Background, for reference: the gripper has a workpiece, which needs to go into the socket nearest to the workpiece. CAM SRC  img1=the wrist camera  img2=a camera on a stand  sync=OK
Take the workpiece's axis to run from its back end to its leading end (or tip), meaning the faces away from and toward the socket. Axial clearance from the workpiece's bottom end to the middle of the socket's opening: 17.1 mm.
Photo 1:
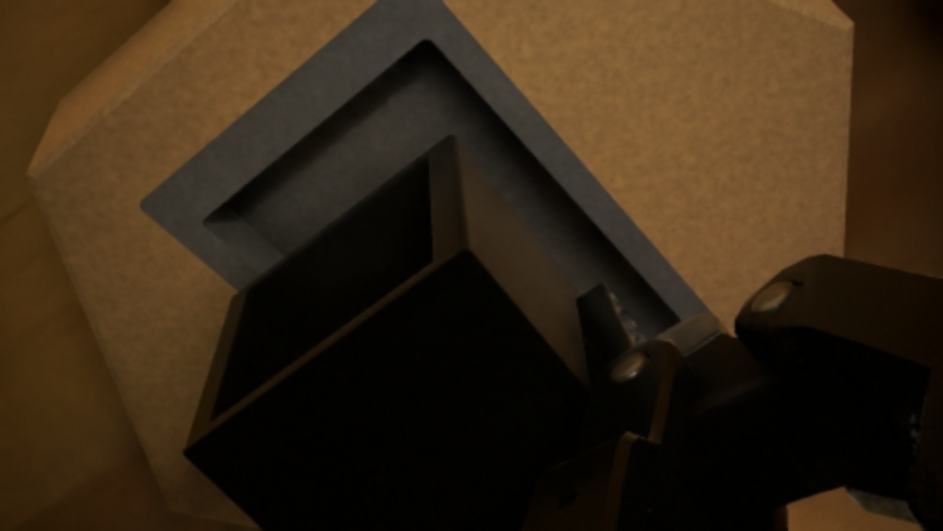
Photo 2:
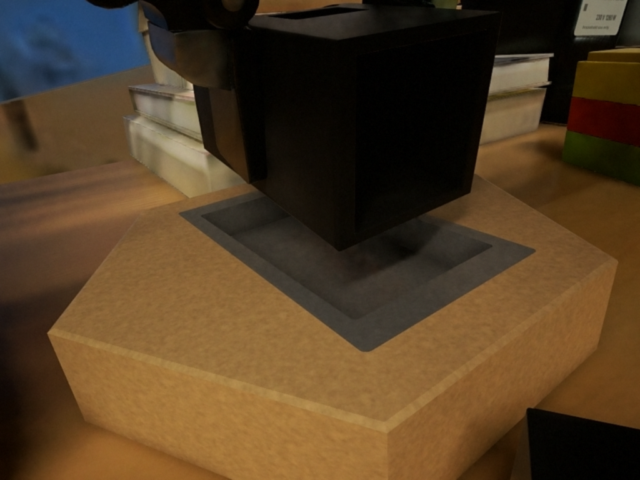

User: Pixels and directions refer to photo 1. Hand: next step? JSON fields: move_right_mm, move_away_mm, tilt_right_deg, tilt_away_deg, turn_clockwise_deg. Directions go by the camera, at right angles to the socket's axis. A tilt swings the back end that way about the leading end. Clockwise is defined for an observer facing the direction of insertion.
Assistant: {"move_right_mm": 0.2, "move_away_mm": -8.2, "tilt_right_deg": 1, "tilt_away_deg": 9, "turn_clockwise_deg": -3}
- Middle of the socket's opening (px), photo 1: [475, 295]
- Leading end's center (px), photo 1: [491, 393]
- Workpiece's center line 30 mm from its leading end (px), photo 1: [509, 503]
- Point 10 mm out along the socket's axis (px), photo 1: [481, 329]
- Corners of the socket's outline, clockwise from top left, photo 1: [198, 221], [427, 36], [716, 360], [512, 491]
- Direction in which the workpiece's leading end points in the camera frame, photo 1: [-0.07, -0.42, 0.90]
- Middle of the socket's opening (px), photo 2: [325, 228]
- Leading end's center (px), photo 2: [319, 168]
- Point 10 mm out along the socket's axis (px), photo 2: [322, 198]
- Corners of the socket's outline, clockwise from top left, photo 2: [199, 215], [311, 182], [495, 246], [354, 320]
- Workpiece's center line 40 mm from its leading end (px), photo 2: [310, 25]
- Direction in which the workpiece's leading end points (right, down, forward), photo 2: [0.05, 0.83, 0.55]
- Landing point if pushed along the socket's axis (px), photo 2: [323, 218]
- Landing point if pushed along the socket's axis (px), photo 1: [480, 332]
